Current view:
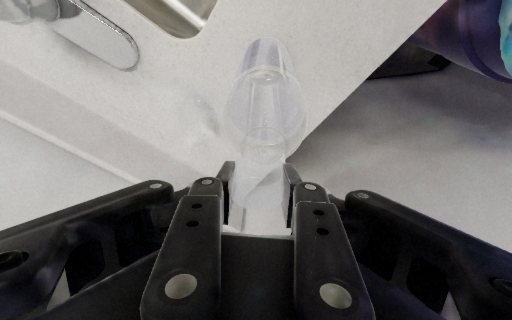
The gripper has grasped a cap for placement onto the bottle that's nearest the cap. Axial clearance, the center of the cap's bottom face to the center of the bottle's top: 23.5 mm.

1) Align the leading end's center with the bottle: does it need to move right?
yes
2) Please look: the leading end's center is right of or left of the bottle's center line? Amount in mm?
left, 3.2 mm
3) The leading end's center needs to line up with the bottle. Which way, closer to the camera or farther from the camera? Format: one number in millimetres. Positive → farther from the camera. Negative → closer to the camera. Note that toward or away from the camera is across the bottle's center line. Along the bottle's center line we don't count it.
+0.4
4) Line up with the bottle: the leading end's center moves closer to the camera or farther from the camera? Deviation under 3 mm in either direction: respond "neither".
neither
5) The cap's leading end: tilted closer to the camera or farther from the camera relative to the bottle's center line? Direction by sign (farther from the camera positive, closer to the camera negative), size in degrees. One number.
-10.9
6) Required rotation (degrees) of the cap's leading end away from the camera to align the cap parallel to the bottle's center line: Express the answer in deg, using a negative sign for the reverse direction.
+10.9
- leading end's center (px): (258, 170)
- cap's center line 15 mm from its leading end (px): (257, 191)
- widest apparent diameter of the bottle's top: 50 px
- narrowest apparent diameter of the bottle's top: 42 px
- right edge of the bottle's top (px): (289, 150)
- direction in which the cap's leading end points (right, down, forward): [0.04, -0.71, 0.70]
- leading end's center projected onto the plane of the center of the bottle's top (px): (259, 148)
